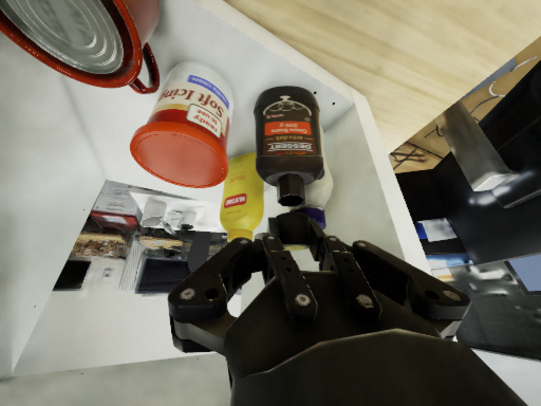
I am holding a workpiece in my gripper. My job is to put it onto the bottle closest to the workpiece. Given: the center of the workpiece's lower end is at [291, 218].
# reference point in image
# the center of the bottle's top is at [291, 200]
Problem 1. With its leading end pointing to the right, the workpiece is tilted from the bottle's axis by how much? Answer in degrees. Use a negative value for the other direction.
0

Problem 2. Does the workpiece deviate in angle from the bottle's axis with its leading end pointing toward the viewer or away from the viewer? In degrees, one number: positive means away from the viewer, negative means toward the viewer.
-1
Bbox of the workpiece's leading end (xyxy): [274, 211, 309, 224]
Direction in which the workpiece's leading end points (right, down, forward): [0.00, -0.90, 0.44]
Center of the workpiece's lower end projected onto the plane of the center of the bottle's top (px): [290, 202]
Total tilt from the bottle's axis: 1°
